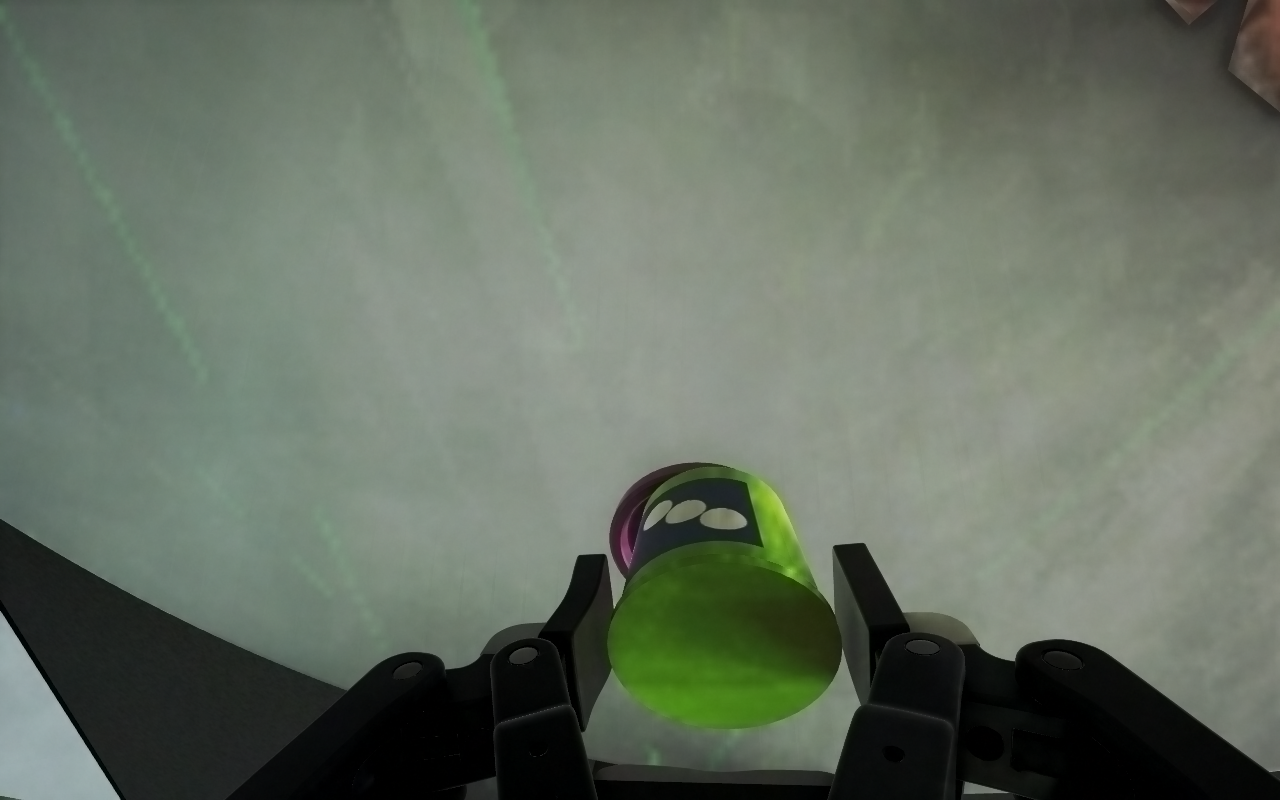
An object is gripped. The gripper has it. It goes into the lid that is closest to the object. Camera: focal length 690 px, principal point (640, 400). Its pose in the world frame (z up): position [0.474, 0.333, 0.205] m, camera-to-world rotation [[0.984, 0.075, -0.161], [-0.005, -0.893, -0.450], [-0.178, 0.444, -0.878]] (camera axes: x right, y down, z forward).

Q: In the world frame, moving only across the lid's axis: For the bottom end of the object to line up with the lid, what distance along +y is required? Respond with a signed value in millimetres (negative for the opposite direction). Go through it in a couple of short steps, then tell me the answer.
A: Move right ≈ -3.0 mm, along [1.00, -0.08, 0.00]
Move farther from the camera ≈ 11.5 mm, along [-0.08, -1.00, 0.00]
y: -3.0 × -0.08 + 11.5 × -1.0 = -11.3 mm
Answer: -11.3
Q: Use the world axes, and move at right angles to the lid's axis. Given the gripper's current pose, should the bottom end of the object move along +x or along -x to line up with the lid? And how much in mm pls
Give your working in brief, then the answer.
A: Move right ≈ -3.0 mm, along [1.00, -0.08, 0.00]
Move farther from the camera ≈ 11.5 mm, along [-0.08, -1.00, 0.00]
x: -3.0 × 1.0 + 11.5 × -0.08 = -3.9 mm
Answer: 3.9 mm -x
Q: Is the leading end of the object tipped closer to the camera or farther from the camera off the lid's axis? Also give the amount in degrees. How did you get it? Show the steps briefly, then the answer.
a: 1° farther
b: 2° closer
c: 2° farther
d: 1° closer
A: Leading end at (713, 522)
30 mm back along its center line: (713, 599)
If it were straight, that would be at (702, 601)
The difference has a component of 4.2 px closer to the camera
At about 3.36 px/mm, that's 4.2 / 3.36 = 1.2 mm
Its rear end leans asin(1.2 / 30) = 2° that way, so its leading end points farther from the camera
Answer: c
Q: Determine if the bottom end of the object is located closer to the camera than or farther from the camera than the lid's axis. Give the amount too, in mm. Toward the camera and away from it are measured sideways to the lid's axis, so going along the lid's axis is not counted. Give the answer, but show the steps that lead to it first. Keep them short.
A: Leading end at (713, 522), lid at (698, 548)
Gap along the axis ≈ 2.3 mm
Pushed straight in, it lands at (714, 517)
Its miss has a component of 33.9 px closer to the camera
Scale that way ≈ 2.95 px/mm
Offset = 33.9 / 2.95 = 11.5 mm
Answer: 11.5 mm closer
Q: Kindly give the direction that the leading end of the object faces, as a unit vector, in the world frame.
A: [-0.08, -0.03, -1.00]
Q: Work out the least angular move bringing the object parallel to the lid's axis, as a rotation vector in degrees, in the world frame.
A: [2, -5, 0]
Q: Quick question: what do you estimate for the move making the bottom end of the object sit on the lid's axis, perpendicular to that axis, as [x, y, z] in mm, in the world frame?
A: [-4.0, -11.2, 0.0]
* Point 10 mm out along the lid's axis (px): (694, 572)
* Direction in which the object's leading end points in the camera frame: [0.09, -0.42, 0.90]
